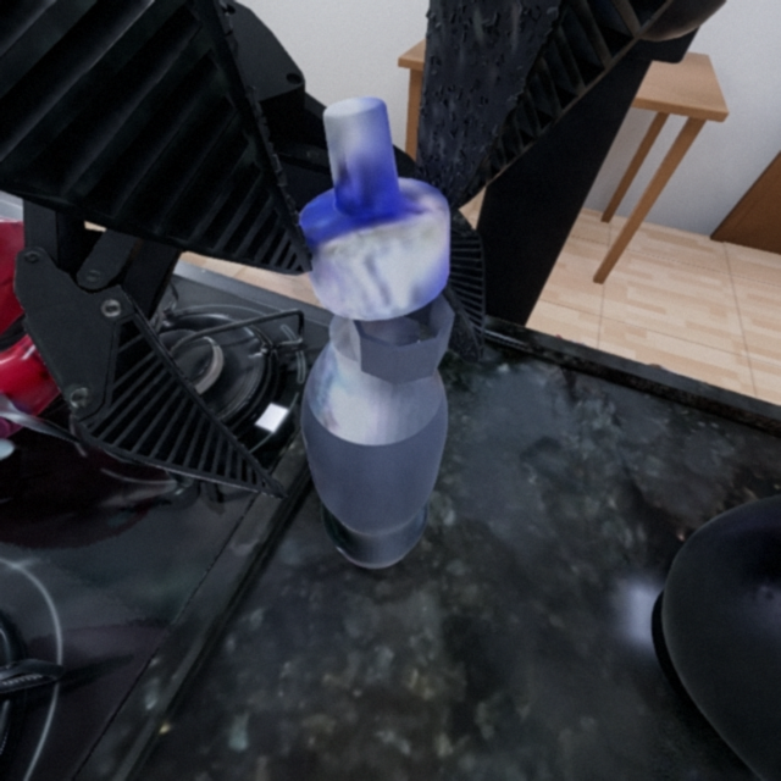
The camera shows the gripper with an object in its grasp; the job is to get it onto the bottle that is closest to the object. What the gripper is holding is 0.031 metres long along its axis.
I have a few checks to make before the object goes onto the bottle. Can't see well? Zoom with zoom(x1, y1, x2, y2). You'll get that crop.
zoom(230, 110, 630, 510)
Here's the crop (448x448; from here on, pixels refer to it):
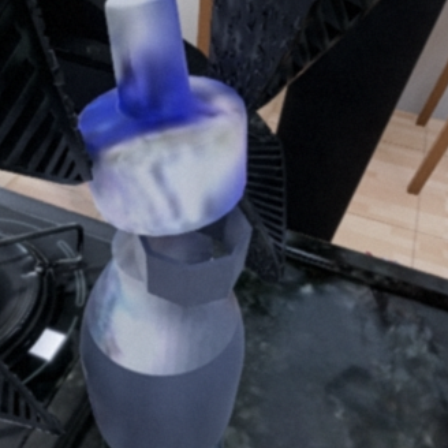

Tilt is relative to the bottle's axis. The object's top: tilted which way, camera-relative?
Away from the camera.

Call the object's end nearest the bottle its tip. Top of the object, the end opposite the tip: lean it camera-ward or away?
Camera-ward

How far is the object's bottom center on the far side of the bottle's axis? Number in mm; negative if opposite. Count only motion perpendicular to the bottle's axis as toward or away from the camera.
+3.5

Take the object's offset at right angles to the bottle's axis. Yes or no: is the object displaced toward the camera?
No

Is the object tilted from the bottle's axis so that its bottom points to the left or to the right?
right
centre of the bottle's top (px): (192, 225)
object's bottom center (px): (169, 187)
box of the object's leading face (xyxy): [94, 147, 246, 238]
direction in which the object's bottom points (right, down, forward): [0.11, 0.62, 0.77]
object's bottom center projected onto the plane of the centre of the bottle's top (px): (168, 212)
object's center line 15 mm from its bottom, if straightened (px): (170, 113)
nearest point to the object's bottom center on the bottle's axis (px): (194, 200)
